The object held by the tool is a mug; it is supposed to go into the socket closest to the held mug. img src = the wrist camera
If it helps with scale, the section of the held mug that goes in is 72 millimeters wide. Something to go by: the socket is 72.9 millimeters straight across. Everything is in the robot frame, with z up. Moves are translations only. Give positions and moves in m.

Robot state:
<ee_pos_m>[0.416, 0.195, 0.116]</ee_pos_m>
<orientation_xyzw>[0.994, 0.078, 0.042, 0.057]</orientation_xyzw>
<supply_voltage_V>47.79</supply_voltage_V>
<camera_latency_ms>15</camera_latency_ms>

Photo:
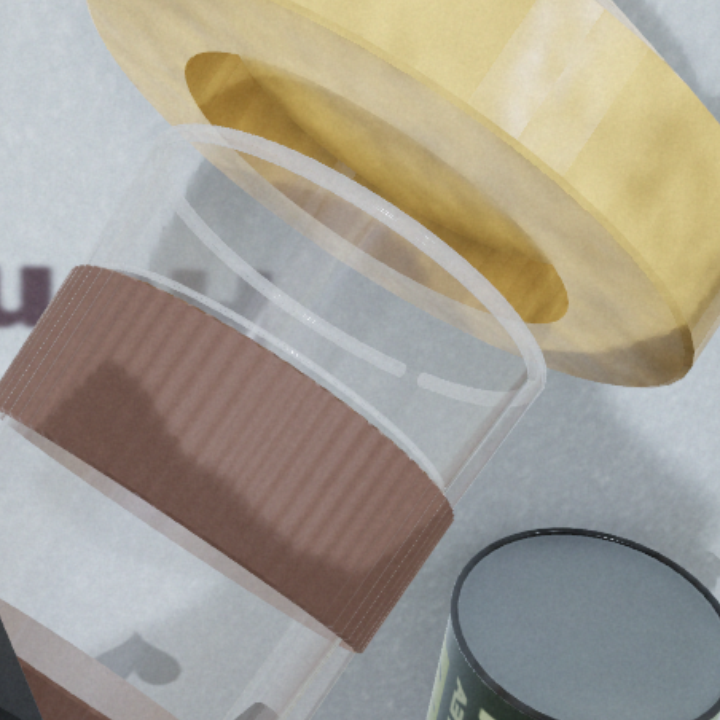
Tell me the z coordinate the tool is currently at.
0.116
